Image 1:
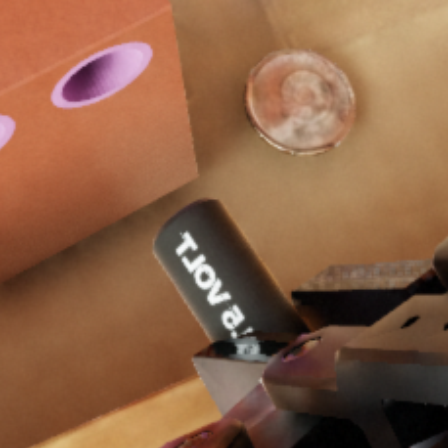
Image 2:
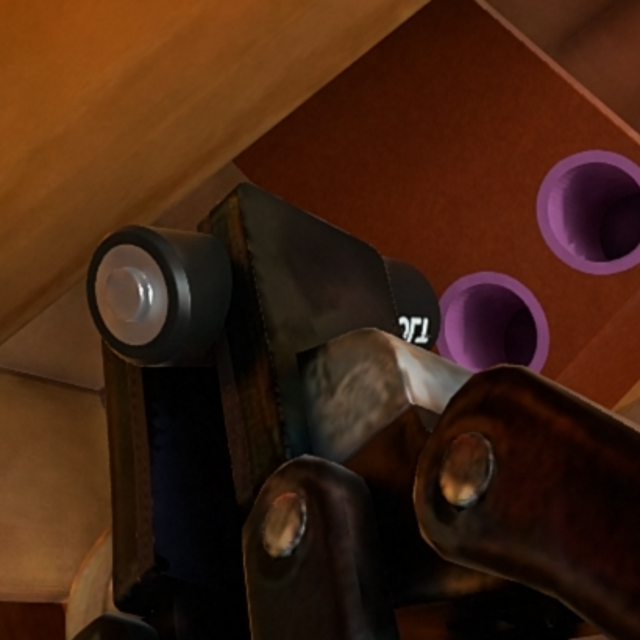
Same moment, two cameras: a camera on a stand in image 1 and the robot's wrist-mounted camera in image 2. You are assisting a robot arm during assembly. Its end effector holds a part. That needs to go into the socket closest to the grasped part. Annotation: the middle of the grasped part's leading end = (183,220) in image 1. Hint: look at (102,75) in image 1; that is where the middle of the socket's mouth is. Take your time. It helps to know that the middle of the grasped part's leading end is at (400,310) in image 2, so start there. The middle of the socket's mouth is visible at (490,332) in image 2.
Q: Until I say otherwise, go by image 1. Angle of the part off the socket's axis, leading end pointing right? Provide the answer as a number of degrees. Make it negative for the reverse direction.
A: -6

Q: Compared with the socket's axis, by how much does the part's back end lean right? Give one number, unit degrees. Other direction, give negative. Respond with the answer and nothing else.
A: 6

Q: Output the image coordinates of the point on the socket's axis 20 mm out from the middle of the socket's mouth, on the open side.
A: (163,187)

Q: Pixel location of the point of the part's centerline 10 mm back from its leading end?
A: (222,275)

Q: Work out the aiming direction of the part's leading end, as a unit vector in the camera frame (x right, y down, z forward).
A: [-0.58, -0.72, 0.37]

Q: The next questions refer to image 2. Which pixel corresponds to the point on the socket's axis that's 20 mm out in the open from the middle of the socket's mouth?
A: (423,314)

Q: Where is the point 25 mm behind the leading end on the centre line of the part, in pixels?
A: (278,305)

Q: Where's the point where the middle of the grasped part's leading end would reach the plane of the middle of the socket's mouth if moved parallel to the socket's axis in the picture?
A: (488,333)

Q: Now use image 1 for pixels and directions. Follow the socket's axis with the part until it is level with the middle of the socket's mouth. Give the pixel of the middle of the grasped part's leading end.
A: (104,74)

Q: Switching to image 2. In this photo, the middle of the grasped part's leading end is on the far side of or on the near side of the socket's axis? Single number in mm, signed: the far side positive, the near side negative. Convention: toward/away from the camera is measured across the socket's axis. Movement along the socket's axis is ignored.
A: 0.2
